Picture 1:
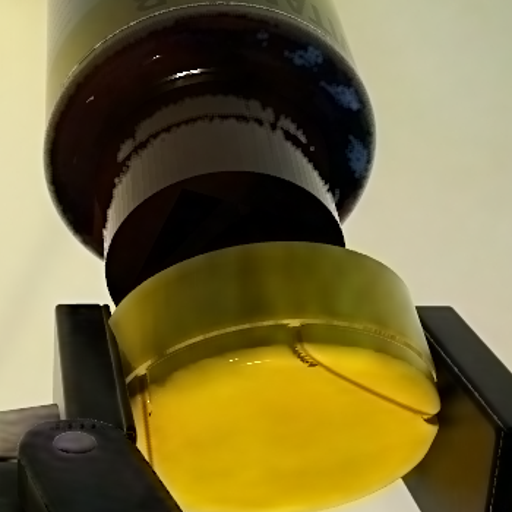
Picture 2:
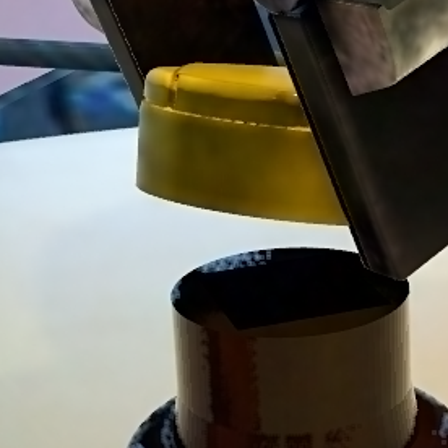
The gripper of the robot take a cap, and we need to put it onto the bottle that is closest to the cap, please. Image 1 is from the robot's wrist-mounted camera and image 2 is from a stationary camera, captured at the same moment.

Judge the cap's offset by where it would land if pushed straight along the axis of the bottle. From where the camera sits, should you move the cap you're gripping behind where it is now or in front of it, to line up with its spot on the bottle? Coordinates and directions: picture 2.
In front
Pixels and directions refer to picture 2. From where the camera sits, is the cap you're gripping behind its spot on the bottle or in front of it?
Behind
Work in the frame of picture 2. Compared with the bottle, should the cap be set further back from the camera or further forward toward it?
Further forward
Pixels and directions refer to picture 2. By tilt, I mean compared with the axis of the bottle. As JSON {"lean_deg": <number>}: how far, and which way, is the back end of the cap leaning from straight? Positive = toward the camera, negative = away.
{"lean_deg": -10}
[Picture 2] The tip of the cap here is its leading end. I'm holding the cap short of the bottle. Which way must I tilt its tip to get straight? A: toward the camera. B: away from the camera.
B
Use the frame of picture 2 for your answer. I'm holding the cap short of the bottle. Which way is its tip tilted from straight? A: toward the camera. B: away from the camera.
A
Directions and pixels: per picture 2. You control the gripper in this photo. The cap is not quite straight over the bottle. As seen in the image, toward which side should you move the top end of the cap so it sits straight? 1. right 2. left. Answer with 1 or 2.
2
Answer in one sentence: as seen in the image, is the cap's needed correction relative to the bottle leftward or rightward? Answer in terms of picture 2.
Its needed correction is rightward.
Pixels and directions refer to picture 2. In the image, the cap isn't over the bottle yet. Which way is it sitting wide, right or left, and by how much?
Left, 1 mm
